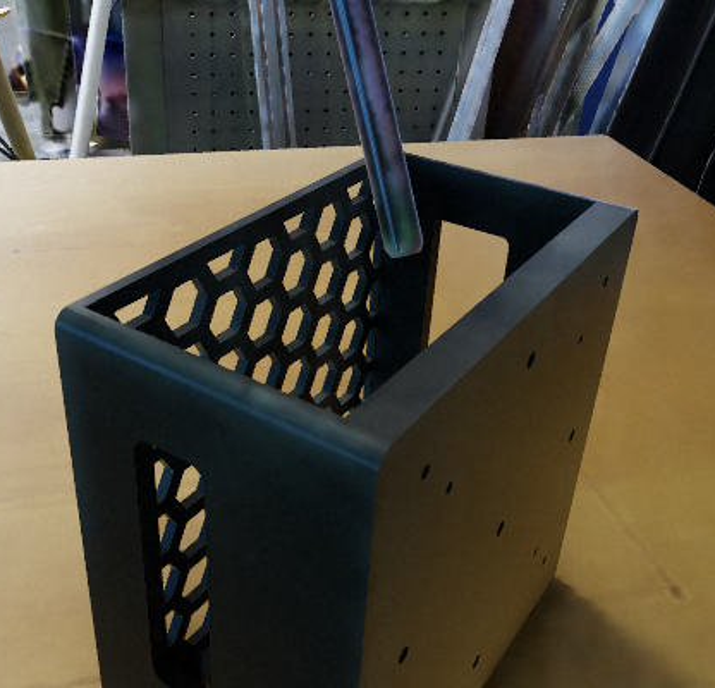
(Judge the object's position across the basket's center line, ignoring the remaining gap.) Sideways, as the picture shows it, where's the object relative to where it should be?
Too far right
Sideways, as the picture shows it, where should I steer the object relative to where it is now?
Further left
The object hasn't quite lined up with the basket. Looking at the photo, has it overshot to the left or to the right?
It has overshot to the right.
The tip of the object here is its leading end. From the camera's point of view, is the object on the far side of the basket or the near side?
The near side
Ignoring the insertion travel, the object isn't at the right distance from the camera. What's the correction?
Move it farther from the camera.
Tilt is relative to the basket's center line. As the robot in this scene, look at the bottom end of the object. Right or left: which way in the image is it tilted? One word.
right
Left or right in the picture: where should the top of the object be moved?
Right
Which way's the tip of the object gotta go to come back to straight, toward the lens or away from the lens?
Away
